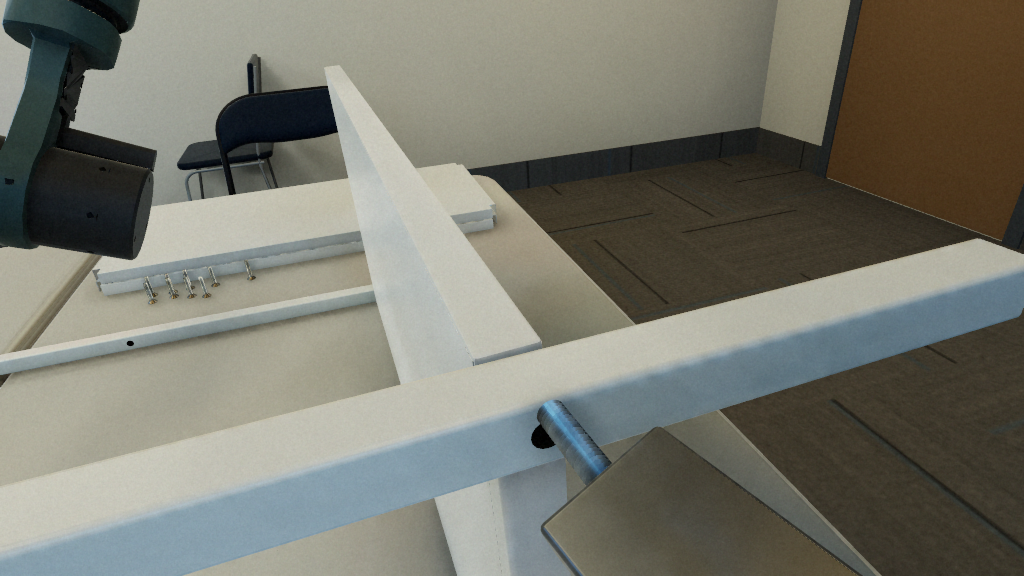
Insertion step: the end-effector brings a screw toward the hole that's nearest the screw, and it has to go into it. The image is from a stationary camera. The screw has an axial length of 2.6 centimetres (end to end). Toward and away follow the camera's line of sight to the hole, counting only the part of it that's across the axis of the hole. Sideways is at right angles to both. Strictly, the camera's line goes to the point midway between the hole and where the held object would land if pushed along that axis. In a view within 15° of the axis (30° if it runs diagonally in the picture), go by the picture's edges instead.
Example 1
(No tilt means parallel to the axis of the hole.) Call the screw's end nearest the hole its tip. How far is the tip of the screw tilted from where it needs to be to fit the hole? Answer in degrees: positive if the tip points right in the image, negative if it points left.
-4°
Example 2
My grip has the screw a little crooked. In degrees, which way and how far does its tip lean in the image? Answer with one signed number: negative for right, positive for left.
4°
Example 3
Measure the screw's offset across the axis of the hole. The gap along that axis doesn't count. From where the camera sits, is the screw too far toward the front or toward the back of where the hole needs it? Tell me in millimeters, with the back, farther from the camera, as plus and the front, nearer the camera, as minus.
-10.1 mm
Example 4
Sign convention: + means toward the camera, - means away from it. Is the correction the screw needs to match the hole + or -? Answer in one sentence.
The correction is -.
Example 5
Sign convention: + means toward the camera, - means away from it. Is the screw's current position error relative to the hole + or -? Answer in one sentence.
The error is +.
